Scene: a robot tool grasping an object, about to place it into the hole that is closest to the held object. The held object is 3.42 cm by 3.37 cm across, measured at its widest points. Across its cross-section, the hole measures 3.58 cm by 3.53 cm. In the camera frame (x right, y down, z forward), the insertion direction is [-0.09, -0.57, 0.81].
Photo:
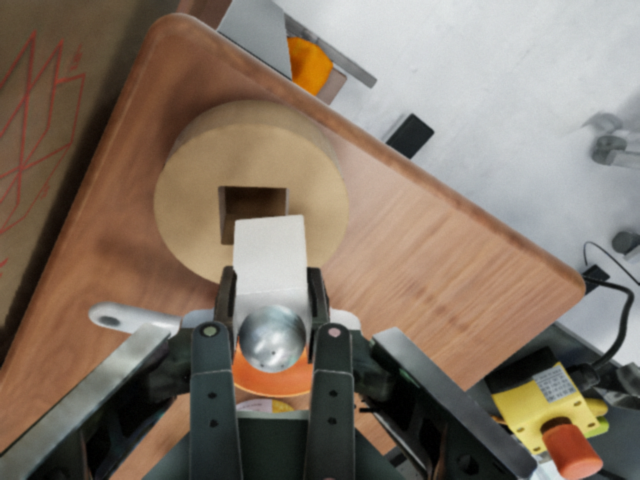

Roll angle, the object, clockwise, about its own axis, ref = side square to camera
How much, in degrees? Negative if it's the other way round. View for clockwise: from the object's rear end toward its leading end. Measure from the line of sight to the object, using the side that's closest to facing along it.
-5.8
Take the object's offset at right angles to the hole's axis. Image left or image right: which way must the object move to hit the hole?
Image left
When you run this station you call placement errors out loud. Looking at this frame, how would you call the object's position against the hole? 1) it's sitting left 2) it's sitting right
2
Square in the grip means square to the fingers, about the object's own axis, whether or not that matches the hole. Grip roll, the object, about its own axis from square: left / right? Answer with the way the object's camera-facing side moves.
Left
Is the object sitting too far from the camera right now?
Yes
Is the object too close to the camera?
No.
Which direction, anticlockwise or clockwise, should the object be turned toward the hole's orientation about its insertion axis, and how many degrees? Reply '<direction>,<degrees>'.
clockwise,7.2
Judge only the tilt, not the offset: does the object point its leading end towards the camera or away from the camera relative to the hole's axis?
Away
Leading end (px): (272, 245)
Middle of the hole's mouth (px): (254, 217)
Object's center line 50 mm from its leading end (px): (272, 308)
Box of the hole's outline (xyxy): [217, 185, 289, 246]
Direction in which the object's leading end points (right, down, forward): [-0.09, -0.51, 0.86]
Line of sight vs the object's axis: 31.3 degrees
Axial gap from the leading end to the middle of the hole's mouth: 12.0 mm
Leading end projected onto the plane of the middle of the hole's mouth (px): (272, 232)
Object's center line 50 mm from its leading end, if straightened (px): (273, 315)
